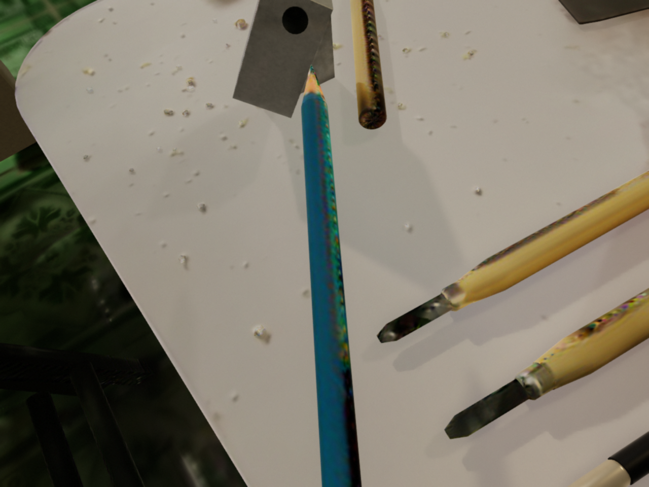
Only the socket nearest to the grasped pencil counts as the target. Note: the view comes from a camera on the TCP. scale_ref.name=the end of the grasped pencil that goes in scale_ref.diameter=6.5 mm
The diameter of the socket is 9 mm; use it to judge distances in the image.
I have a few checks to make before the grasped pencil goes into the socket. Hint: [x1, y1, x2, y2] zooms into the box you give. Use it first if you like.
[230, 10, 400, 180]
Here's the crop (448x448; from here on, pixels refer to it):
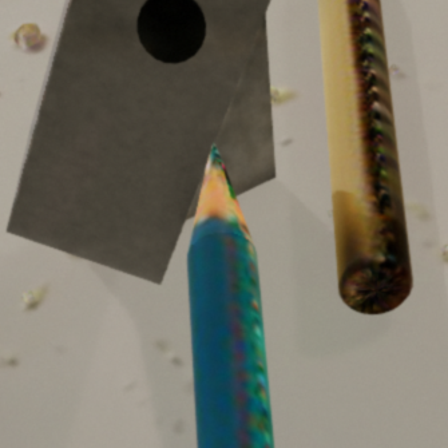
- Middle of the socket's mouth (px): (171, 27)
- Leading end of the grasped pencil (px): (213, 142)
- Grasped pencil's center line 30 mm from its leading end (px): (228, 353)
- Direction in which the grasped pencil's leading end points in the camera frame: [-0.07, -0.90, 0.43]
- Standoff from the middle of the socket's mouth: 31.2 mm
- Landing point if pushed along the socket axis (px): (209, 45)
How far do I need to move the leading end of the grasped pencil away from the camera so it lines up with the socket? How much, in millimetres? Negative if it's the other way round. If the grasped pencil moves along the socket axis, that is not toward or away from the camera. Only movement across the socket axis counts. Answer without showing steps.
-2.1
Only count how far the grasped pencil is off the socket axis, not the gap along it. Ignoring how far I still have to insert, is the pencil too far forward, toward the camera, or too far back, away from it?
It's too far back.
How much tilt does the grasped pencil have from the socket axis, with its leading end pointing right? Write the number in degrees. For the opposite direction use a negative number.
-2.3
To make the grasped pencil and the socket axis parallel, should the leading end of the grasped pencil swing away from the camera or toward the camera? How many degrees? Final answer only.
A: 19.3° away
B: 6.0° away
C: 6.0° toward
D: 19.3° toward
A
